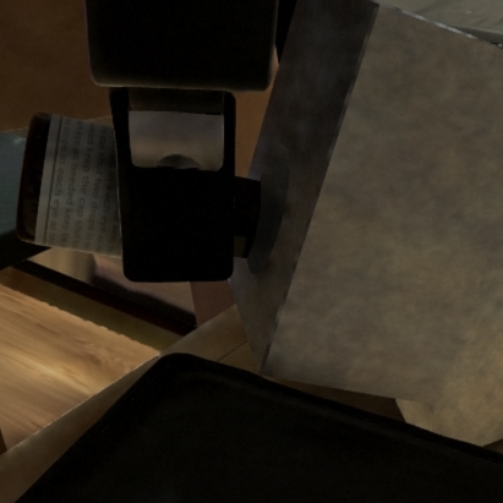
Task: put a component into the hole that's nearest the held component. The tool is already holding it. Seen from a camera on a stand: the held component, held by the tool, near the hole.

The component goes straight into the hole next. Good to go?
No. Swing the component's back end 2.9 degrees toward the top of the picture, pivoting on its leading end. Shift the component 3 mm toward the top of the picture and 2 mm nearer to the camera. Then slide it straight in.
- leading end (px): (251, 218)
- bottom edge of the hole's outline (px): (252, 273)
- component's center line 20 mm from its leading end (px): (159, 201)
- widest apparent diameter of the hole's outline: 132 px
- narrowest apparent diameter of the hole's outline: 32 px
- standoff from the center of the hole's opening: 2 mm
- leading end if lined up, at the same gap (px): (256, 207)
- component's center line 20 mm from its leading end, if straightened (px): (160, 196)
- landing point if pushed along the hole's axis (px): (262, 221)
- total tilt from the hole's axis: 3.2 degrees
